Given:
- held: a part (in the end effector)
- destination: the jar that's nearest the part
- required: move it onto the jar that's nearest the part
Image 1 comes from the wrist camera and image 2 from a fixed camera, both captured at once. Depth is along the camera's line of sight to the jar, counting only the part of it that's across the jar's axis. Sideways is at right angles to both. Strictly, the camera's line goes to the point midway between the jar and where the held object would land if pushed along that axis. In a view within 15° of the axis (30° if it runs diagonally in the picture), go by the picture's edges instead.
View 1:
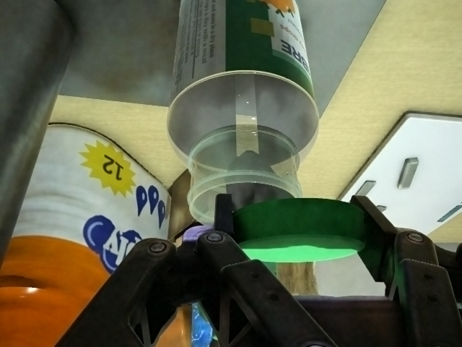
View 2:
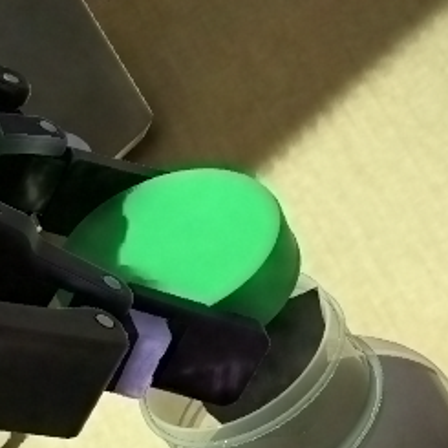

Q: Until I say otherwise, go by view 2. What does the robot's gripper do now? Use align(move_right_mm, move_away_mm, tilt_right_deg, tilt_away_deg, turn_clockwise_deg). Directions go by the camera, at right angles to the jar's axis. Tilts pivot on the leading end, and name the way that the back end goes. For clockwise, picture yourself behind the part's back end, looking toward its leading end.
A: align(1.6, -21.9, -9, 1, 0)
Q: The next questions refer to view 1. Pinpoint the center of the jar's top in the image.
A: (244, 210)
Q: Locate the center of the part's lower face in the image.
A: (293, 220)
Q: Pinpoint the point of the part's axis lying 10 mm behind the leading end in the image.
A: (295, 242)
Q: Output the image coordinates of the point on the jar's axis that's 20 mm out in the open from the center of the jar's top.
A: (246, 251)
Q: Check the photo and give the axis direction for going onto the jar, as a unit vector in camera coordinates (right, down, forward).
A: [-0.01, -0.84, 0.54]
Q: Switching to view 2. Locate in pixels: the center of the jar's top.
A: (232, 347)
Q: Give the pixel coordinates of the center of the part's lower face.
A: (183, 287)
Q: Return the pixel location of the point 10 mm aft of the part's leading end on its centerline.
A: (170, 256)
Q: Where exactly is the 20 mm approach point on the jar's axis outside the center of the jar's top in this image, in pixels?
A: (194, 291)
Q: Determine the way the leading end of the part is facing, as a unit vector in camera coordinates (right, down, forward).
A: [0.28, 0.70, 0.66]
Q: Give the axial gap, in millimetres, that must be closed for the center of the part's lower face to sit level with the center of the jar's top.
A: 6.7 mm
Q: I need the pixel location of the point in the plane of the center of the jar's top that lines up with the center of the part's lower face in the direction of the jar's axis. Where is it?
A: (195, 305)
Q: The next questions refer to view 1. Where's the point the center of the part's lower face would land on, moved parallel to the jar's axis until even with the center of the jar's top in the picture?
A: (292, 206)
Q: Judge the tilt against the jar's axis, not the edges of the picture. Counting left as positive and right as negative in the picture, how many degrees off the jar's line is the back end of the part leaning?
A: 2°
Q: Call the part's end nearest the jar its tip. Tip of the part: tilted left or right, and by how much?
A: Right by 2°
